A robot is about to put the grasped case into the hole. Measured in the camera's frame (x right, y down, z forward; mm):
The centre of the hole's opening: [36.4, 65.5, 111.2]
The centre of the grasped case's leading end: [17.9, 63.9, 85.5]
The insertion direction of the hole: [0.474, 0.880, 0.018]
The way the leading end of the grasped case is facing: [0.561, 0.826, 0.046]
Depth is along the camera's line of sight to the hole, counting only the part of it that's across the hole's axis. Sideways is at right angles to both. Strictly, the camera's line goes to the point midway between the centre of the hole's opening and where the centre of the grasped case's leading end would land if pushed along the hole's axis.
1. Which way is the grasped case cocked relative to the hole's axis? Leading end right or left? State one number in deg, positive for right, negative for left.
6
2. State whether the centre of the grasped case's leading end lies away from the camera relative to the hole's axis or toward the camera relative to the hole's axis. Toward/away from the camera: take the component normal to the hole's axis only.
toward
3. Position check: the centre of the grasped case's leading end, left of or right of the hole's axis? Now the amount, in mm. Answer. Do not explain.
left, 17.2 mm
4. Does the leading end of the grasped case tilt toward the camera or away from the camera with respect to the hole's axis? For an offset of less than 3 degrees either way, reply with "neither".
neither
